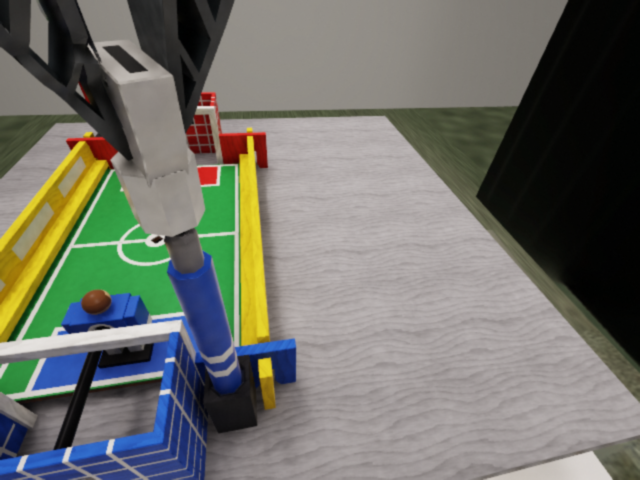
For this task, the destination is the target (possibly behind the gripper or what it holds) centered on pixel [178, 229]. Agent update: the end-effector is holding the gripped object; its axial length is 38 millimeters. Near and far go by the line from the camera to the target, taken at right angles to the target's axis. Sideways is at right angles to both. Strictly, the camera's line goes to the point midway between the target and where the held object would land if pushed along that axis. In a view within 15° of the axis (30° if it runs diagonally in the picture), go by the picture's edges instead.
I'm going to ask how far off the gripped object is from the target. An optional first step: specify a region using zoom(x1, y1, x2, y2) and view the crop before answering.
zoom(80, 90, 270, 280)
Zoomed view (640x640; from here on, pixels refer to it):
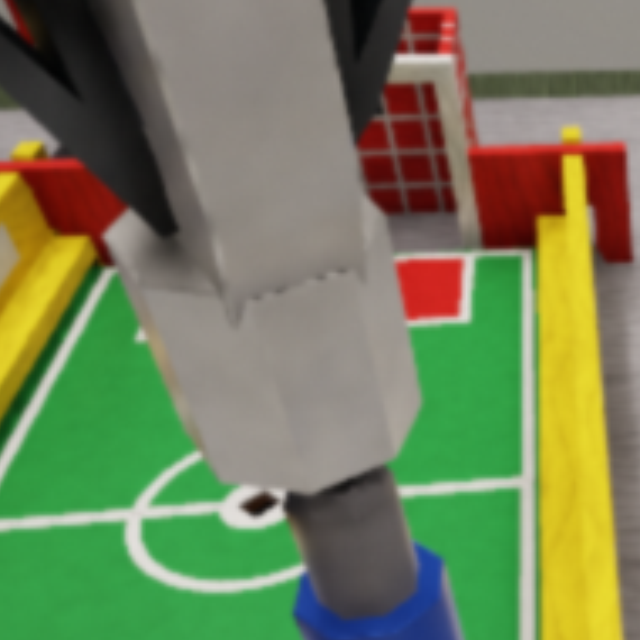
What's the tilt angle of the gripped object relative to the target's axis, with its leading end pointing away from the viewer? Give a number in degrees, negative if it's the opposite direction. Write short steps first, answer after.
Leading end at (308, 419)
30 mm back along its center line: (193, 42)
If it were straight, that would be at (176, 25)
The difference has a component of 16.5 px toward the viewer
At about 5.91 px/mm, that's 16.5 / 5.91 = 2.8 mm
Its top leans asin(2.8 / 30) = 5° that way, so its leading end points away from the viewer
Answer: +5
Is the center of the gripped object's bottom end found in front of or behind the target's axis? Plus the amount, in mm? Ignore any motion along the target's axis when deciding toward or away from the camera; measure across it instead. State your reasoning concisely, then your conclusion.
Leading end at (308, 419), target at (332, 470)
Gap along the axis ≈ 2.4 mm
Pushed straight on, it lands at (316, 443)
Its miss has a component of 30.8 px away from the viewer
Scale that way ≈ 7.71 px/mm
Offset = 30.8 / 7.71 = 4.0 mm
Answer: behind, 4.0 mm
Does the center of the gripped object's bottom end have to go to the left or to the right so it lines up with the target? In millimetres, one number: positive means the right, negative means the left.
+0.5
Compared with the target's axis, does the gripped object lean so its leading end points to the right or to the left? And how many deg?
left, 1 degree
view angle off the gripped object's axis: 49 degrees
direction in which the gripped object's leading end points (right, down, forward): [-0.12, 0.68, 0.72]
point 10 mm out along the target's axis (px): (298, 365)
